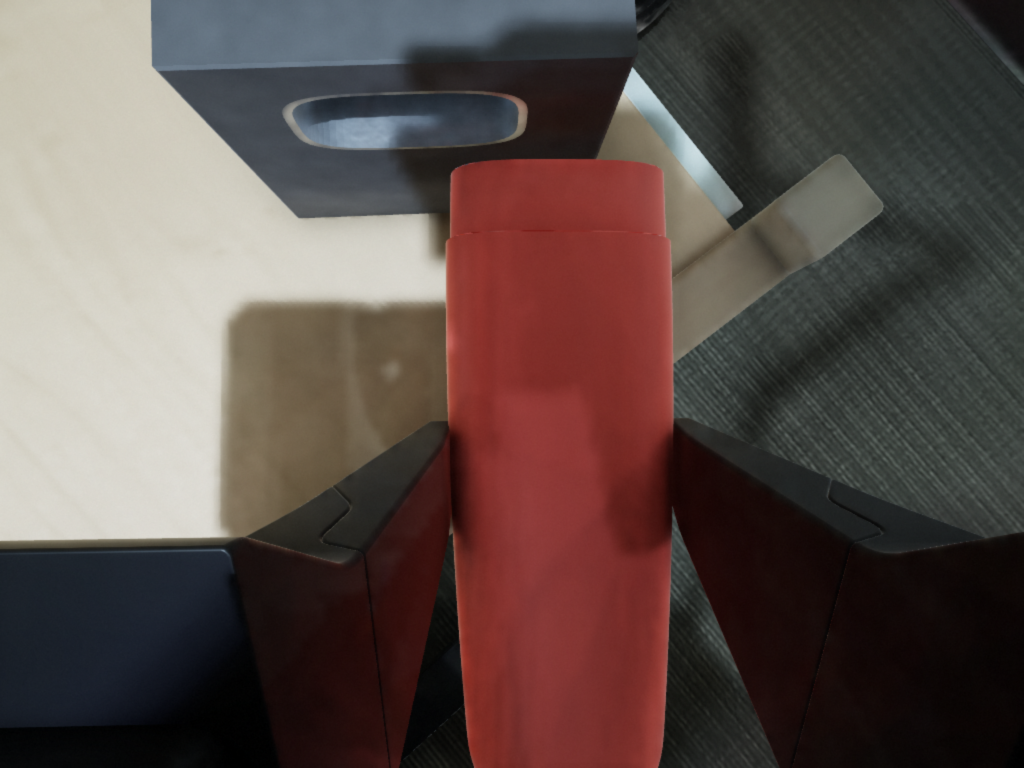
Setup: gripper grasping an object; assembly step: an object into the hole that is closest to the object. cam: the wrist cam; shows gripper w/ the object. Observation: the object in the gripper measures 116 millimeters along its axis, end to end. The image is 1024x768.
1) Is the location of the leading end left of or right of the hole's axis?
right
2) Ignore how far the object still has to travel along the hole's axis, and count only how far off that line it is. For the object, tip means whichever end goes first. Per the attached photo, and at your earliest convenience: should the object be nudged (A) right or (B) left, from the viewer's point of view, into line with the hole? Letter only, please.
B
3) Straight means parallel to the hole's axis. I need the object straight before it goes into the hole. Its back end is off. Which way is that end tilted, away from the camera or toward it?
Toward the camera.
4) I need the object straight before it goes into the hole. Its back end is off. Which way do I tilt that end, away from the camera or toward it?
Away from the camera.
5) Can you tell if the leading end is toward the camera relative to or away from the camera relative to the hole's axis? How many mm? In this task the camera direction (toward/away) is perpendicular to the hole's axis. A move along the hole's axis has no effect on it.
toward, 1 mm
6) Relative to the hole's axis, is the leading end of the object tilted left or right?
right
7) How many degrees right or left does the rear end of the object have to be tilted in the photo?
3° right.
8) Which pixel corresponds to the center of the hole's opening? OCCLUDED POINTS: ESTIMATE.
(409, 122)
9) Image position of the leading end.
(555, 180)
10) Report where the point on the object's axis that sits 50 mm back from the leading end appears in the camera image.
(558, 437)
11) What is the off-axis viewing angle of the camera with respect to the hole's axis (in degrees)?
62°
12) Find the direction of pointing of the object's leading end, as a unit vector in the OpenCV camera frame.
[0.00, -1.00, 0.09]
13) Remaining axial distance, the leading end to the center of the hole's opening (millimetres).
13 mm
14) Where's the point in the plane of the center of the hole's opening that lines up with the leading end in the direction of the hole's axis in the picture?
(552, 115)
